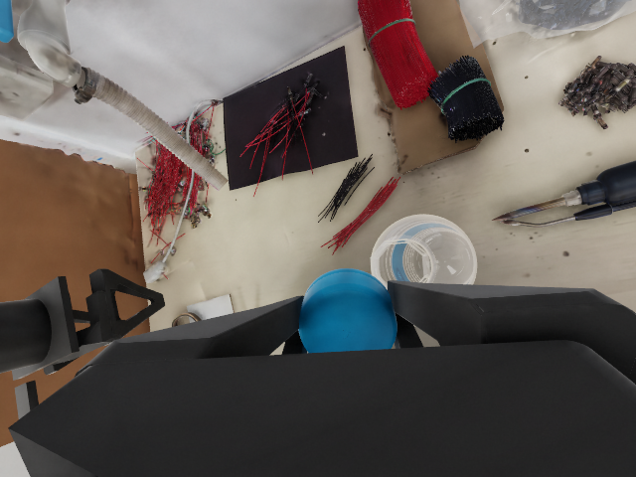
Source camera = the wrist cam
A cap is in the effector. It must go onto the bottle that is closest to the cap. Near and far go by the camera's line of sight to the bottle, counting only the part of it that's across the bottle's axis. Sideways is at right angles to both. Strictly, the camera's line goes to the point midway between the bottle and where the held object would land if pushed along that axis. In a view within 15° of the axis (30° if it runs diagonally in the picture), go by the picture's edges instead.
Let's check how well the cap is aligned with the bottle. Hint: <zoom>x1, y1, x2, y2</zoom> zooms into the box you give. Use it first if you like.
<zoom>220, 180, 450, 410</zoom>
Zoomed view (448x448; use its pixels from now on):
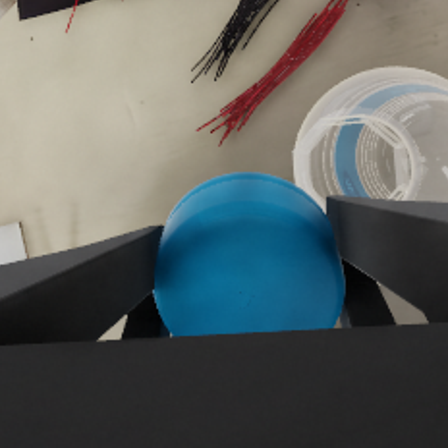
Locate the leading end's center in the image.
[247, 252]
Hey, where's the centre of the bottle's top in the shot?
[345, 169]
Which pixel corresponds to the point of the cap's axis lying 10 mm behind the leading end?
[247, 280]
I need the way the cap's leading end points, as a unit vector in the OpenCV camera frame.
[0.08, -0.27, 0.96]
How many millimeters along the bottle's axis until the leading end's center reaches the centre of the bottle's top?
Can't tell exactly from nearly end-on: probably 30 to 46 mm. A look from the side would help.
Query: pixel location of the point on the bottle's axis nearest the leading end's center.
[298, 176]
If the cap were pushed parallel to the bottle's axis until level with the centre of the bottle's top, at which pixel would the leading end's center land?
[304, 228]
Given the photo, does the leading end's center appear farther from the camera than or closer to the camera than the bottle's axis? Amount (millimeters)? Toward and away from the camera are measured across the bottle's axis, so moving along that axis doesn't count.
14.1 mm farther
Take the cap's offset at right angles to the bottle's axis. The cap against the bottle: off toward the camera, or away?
away
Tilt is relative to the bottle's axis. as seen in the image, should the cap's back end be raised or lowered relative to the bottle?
it should be raised.
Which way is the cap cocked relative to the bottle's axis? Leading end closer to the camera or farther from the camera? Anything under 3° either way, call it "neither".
Farther
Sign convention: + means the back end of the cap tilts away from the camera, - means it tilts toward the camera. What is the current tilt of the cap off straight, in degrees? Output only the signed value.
-14
